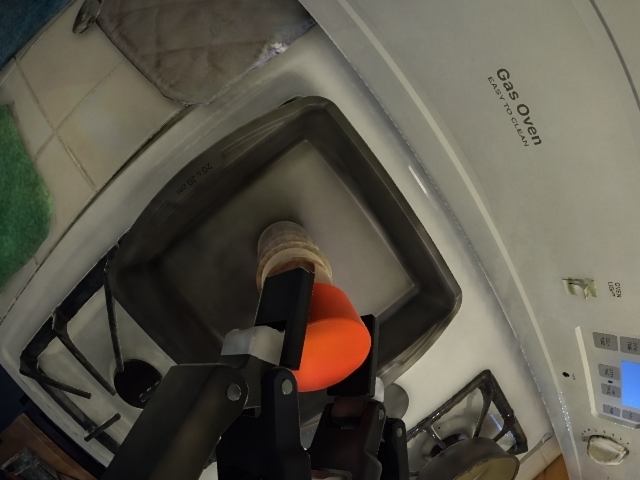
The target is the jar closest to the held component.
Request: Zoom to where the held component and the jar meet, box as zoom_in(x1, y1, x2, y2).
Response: zoom_in(200, 240, 370, 410)
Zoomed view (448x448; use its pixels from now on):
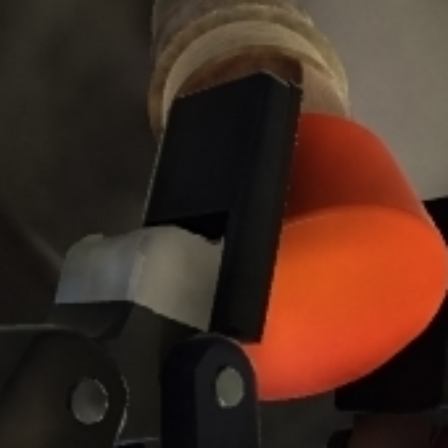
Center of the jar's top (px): (260, 138)
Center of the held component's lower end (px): (276, 216)
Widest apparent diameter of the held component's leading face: 259 px
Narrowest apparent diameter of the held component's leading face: 180 px
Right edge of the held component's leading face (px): (398, 174)
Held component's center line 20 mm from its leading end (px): (313, 304)
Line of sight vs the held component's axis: 46°
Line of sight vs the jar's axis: 21°
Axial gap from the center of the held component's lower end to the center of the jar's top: 31.1 mm
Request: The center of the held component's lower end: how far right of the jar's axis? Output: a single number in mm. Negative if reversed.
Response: -0.8
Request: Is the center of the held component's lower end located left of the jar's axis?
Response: Yes
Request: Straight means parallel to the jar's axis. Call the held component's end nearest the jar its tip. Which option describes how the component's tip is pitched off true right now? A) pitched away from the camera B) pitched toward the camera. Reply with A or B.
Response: B
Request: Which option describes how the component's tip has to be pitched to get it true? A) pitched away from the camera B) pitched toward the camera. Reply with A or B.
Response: A
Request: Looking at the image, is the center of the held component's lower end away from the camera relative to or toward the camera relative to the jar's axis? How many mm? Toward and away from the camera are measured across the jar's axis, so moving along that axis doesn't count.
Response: Away, 2.3 mm
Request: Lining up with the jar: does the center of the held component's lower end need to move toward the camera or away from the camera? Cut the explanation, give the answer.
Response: Toward
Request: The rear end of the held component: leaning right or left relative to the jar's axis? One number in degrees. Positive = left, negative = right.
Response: -5
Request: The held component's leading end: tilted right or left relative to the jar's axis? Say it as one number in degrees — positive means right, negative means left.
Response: -5
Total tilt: 20°
